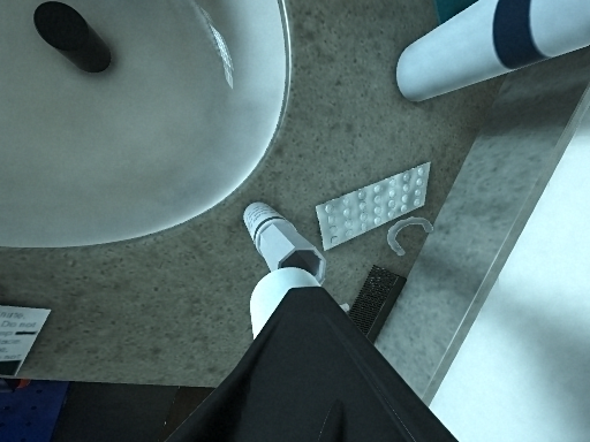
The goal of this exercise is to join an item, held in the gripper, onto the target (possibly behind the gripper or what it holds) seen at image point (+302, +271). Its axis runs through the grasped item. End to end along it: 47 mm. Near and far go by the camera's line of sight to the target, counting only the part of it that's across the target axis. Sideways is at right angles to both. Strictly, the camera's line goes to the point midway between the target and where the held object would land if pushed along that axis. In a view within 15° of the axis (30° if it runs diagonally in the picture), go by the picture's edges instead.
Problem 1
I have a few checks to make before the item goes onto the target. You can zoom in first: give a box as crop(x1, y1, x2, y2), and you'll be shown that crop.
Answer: crop(210, 180, 380, 350)
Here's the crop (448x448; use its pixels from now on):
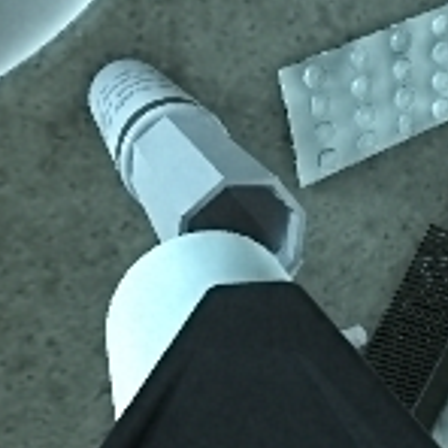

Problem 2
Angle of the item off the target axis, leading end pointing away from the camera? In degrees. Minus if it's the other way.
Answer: -1

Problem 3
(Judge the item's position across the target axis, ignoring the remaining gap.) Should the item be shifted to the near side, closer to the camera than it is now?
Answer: Yes

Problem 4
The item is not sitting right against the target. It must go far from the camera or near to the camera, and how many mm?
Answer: Near to the camera, by 2.9 mm.

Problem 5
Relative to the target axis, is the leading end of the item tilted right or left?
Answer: right

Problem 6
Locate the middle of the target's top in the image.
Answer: [243, 241]

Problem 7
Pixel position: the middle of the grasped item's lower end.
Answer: [198, 308]

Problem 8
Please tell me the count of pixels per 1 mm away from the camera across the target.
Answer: 5.0

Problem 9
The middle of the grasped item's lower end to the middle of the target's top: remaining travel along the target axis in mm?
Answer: 4.4 mm

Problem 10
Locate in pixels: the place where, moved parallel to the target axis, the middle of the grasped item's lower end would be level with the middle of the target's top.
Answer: [191, 294]

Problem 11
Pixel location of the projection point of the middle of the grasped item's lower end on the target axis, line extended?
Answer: [252, 253]
